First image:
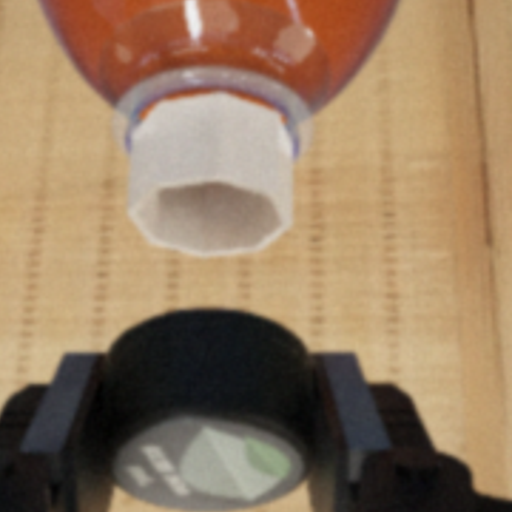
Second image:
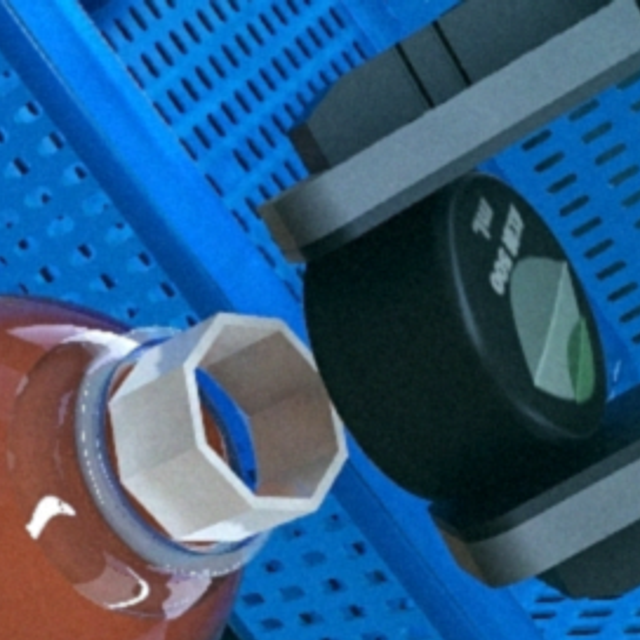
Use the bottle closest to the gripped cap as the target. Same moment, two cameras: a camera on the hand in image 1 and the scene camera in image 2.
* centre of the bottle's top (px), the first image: [211, 219]
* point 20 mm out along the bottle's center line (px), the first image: [207, 341]
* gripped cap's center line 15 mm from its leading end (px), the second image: [515, 308]
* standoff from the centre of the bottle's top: 22.6 mm
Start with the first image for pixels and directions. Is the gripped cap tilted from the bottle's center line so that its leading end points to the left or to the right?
left
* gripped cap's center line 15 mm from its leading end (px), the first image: [208, 457]
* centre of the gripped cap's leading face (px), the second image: [390, 364]
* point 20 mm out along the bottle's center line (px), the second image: [392, 355]
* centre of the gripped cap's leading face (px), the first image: [208, 367]
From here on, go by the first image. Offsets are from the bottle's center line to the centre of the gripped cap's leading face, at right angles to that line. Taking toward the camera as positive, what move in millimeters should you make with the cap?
4.0 mm
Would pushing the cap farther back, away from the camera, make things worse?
Yes
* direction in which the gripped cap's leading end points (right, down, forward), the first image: [-0.01, -0.83, 0.56]
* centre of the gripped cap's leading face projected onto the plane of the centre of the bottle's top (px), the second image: [248, 428]
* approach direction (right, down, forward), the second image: [-0.57, 0.30, 0.76]
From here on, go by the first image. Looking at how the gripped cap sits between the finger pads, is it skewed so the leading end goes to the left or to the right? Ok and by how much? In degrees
left, 0.4°
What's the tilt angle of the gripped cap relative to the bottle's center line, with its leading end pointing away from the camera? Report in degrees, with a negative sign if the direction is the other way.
12.3
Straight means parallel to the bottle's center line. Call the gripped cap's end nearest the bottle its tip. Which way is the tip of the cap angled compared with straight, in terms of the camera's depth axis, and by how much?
Away from the camera, 12.3°
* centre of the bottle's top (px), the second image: [267, 412]
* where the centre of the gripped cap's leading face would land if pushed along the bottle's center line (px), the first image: [212, 232]
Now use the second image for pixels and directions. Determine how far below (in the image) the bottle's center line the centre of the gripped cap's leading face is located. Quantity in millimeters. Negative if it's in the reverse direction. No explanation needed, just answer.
0.8
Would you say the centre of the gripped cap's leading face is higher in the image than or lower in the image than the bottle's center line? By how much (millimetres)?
lower, 0.8 mm
